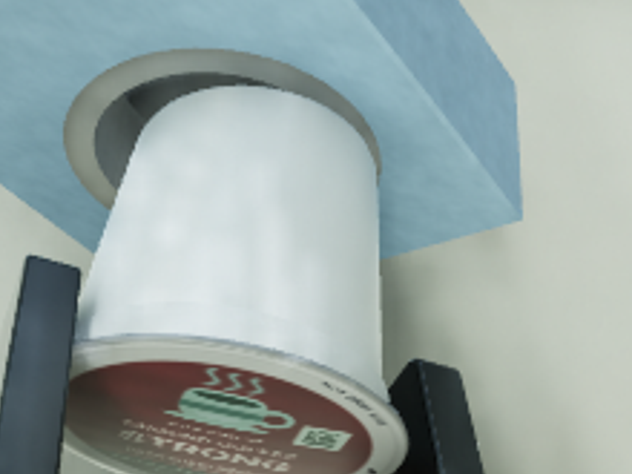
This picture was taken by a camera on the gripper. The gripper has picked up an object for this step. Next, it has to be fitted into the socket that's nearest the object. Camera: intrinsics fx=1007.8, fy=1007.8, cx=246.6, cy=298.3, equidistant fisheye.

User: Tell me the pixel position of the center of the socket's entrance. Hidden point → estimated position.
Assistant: (219,161)

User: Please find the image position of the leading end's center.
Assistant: (256,162)

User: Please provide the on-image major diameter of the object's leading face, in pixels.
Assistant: 238 px

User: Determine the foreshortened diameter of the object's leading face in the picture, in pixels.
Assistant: 146 px

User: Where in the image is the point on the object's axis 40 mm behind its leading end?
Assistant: (215,403)

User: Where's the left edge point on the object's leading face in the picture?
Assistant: (138,142)

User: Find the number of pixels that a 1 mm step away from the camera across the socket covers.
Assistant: 4.0

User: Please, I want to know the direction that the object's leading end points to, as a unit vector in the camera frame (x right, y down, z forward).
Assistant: [0.14, -0.85, 0.50]

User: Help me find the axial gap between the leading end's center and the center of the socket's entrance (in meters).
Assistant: 0.0012 m

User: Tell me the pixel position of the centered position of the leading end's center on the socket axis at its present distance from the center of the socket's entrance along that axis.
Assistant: (218,168)

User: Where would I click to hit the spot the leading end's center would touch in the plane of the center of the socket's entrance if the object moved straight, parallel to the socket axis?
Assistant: (257,156)

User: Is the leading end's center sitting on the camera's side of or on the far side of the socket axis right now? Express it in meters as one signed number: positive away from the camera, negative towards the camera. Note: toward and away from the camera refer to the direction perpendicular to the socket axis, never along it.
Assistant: -0.0028

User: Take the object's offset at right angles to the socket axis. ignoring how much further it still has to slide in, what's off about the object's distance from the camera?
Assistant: it's too close

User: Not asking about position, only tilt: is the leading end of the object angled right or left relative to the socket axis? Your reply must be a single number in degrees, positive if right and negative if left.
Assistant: 1

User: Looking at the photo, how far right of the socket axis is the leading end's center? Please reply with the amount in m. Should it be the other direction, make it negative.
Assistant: 0.0055

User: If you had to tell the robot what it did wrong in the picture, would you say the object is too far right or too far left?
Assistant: I'd say it's too far right.
